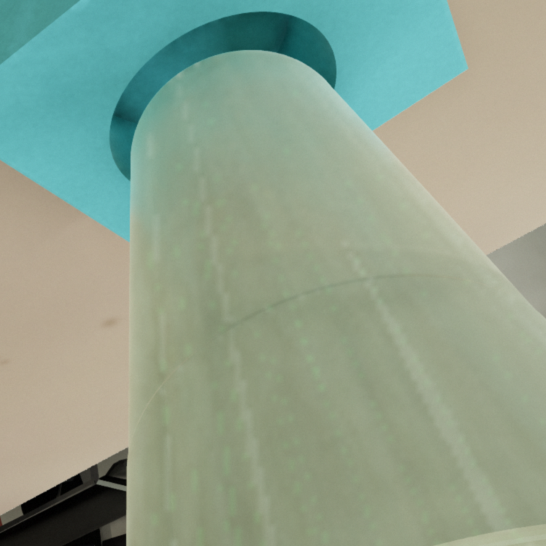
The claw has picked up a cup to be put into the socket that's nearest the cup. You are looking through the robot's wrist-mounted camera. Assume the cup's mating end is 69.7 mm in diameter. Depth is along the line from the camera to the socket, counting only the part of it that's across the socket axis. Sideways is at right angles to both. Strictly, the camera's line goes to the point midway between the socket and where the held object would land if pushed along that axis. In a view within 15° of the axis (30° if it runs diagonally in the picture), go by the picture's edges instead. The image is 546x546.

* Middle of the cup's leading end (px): [239, 153]
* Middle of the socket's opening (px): [225, 115]
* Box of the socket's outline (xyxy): [110, 11, 335, 196]
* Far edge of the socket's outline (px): [257, 177]
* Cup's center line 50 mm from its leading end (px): [276, 252]
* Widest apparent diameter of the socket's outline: 245 px
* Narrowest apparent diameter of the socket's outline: 160 px
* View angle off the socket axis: 50 degrees
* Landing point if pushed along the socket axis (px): [224, 125]
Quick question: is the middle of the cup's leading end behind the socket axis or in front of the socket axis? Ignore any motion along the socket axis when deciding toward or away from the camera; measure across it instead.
Behind
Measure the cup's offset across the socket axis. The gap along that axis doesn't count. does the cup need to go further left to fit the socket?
no
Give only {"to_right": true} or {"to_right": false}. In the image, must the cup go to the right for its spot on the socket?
{"to_right": true}
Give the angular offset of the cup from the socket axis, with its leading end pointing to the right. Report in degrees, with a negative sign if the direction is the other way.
3
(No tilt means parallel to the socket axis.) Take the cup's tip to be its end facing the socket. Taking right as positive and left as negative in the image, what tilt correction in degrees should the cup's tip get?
-3°
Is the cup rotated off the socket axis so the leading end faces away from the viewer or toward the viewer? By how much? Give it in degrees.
Away, 22 degrees
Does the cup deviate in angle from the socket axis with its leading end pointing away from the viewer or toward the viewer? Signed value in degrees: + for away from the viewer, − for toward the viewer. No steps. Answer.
22
